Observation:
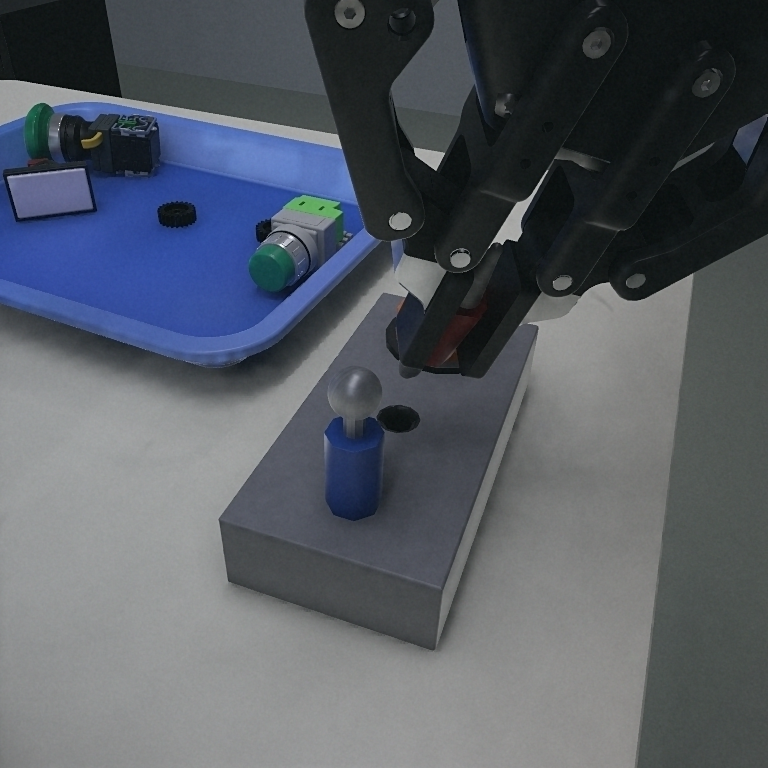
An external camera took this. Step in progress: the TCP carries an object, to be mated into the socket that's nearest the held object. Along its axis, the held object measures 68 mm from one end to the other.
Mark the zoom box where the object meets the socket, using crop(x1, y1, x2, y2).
crop(330, 340, 430, 440)
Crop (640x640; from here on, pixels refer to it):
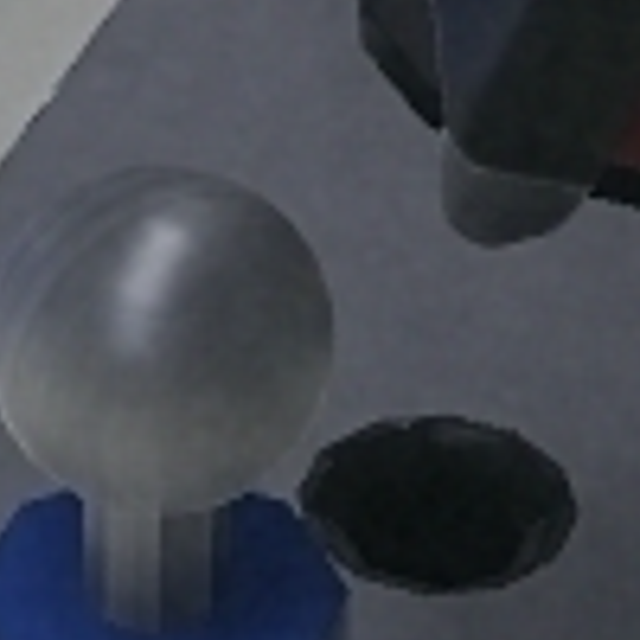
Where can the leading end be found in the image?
(481, 208)
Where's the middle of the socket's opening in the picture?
(437, 503)
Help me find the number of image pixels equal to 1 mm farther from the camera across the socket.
11.8
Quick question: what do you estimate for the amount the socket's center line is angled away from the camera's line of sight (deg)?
50
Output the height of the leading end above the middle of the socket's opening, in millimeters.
19.3
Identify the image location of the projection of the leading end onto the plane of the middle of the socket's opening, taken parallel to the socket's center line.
(464, 491)
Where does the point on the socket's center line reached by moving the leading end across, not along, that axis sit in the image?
(454, 219)
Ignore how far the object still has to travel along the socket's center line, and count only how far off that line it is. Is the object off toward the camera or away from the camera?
away from the camera
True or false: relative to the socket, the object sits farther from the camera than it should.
True
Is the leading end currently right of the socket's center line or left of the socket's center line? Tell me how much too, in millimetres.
1.4 mm right
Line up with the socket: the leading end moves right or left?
Left
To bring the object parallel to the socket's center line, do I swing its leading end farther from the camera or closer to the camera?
Closer
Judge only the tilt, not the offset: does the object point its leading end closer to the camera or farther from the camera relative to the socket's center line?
Farther
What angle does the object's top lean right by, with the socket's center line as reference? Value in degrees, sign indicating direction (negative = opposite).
+19
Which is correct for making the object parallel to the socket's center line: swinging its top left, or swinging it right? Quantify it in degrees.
19° left
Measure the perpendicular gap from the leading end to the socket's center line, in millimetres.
1.8
